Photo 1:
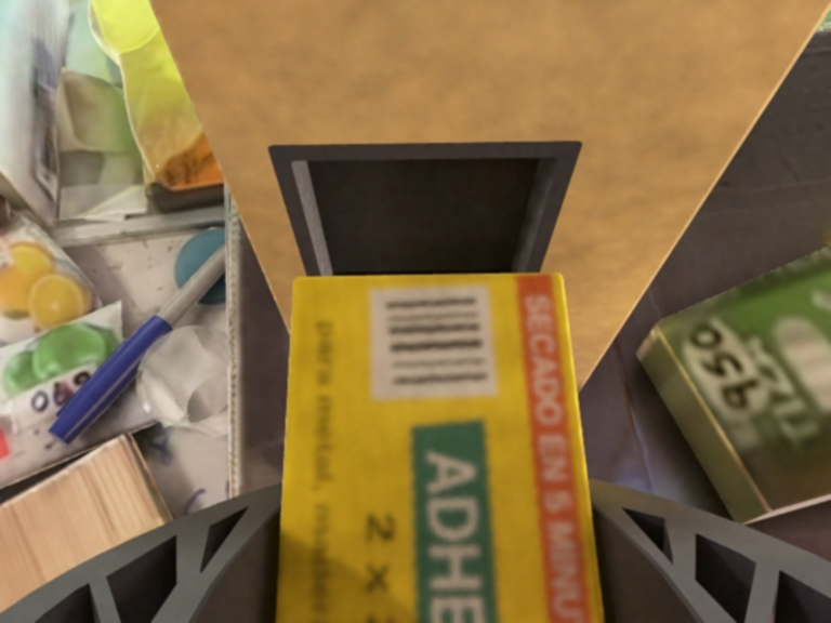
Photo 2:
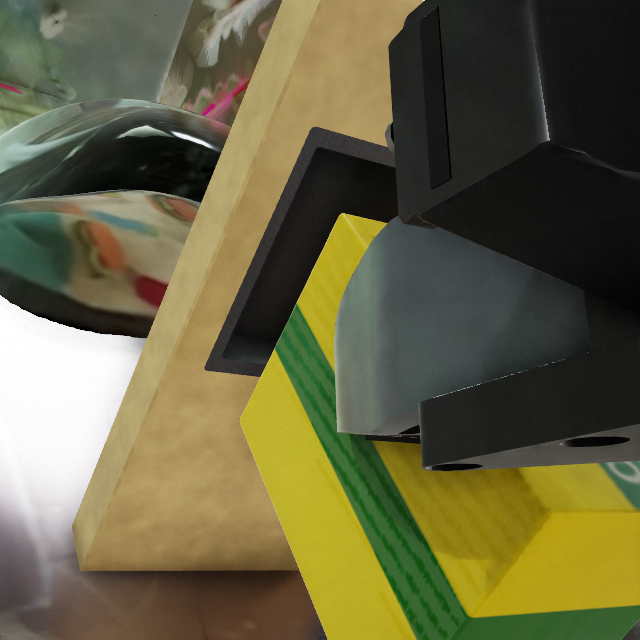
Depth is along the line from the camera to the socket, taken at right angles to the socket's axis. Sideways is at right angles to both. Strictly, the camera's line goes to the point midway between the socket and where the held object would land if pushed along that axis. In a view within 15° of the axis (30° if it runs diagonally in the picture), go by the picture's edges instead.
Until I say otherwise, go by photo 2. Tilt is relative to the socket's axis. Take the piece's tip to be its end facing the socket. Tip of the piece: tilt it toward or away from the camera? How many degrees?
Away, 2°
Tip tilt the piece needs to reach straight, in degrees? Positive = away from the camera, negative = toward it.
+2°
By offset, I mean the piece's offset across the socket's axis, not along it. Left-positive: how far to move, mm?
-3 mm
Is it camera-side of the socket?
No.
